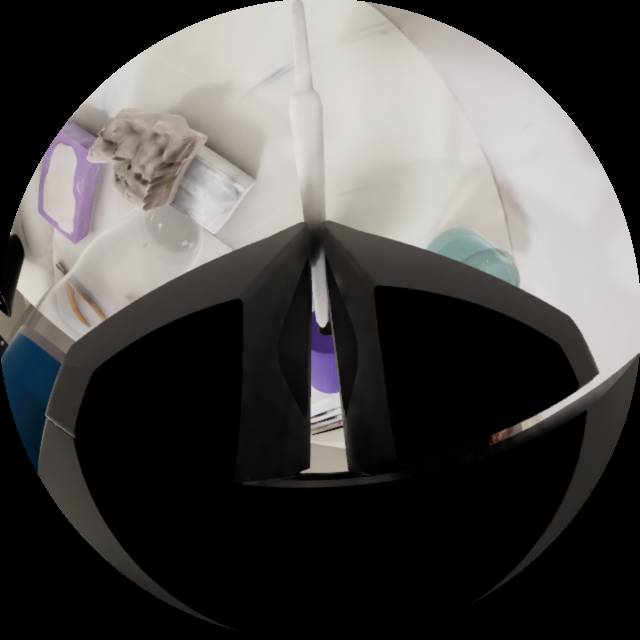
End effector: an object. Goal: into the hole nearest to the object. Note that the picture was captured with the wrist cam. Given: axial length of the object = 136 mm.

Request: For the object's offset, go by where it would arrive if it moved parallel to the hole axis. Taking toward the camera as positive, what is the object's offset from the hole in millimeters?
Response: 6.8 mm
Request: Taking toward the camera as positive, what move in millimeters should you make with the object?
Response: -6.8 mm
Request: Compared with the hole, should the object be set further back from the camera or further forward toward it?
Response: Further back
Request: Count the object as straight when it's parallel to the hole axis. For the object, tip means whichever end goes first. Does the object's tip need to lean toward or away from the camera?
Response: It needs to lean away from the camera.
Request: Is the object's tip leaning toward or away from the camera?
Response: It's leaning toward the camera.
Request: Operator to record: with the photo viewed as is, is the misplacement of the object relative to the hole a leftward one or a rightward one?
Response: Leftward
